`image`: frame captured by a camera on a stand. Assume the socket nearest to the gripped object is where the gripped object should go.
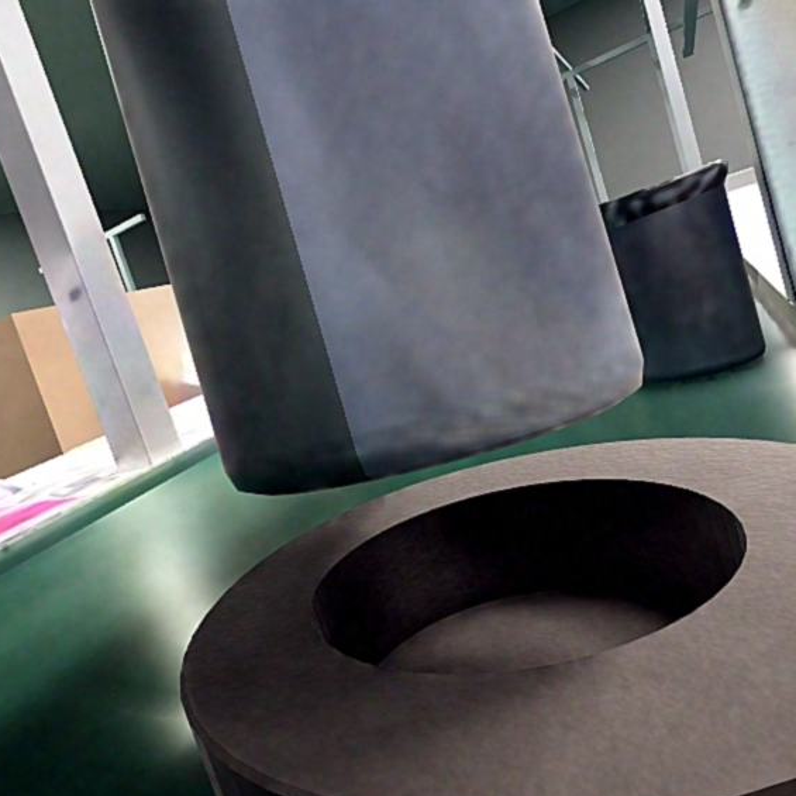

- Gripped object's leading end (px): (425, 441)
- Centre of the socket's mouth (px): (502, 555)
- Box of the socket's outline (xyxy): [311, 478, 746, 674]
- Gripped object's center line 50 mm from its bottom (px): (332, 118)
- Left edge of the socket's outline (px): (311, 599)
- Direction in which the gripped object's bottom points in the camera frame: [0.28, 0.96, -0.01]
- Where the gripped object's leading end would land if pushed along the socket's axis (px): (468, 574)
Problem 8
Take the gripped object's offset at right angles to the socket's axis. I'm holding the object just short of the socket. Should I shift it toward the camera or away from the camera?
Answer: I should shift it away from the camera.
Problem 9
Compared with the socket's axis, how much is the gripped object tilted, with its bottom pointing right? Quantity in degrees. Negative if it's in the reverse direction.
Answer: -1
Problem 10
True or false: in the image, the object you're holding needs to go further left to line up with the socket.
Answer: False
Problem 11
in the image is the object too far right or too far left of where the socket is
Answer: too far left
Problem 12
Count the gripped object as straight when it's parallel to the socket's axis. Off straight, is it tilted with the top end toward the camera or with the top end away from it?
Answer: Top away
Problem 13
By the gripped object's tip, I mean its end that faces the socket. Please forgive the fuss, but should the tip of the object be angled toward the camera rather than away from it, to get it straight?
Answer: No
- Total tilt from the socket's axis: 7 degrees
